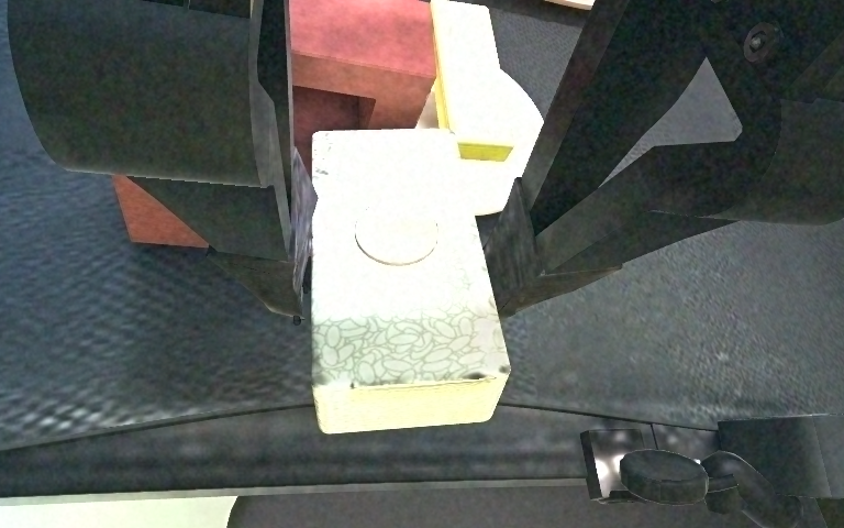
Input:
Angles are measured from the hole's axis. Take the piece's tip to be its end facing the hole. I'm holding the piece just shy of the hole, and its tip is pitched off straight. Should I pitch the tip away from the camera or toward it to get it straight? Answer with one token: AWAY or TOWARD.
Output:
TOWARD
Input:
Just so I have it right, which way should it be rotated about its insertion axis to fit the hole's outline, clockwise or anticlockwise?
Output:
Clockwise
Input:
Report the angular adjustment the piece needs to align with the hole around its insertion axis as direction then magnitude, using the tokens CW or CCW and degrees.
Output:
CW 11
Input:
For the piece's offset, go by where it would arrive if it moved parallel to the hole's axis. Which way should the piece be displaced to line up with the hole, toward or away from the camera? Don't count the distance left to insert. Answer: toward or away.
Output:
toward
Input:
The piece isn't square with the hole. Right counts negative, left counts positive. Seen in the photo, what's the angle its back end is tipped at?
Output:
-3°
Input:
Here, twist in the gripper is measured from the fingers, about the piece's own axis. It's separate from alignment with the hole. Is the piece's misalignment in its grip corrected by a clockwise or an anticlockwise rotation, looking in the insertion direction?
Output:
Clockwise
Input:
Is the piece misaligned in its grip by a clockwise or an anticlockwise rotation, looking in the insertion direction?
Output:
Anticlockwise
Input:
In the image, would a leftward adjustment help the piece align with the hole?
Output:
Yes
